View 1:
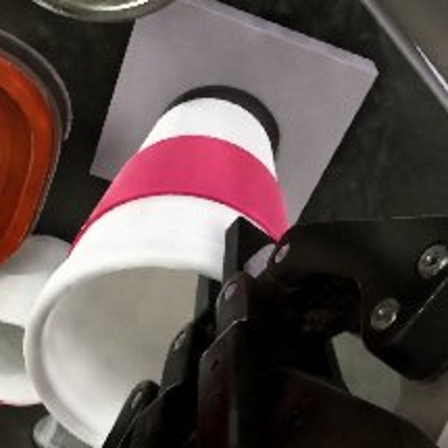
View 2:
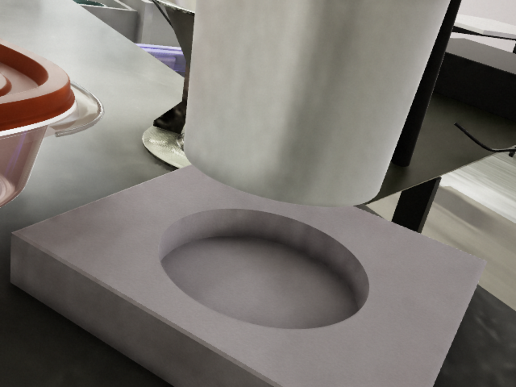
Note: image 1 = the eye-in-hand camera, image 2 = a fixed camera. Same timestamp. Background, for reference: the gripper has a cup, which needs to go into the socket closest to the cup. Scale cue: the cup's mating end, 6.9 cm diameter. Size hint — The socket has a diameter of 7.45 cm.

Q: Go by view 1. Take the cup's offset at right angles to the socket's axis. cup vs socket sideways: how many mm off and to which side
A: 3.4 mm, left

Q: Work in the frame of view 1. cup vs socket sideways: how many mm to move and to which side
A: 3.4 mm, right

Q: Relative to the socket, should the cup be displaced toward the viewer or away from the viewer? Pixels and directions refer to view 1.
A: Away from the viewer

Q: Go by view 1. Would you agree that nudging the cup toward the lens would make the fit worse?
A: Yes

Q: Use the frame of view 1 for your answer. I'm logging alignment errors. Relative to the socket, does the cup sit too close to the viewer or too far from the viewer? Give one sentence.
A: It sits too close to the viewer.

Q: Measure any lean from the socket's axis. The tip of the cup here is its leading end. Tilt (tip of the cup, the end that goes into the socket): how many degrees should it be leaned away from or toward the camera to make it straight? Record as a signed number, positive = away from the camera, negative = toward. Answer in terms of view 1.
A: -4°
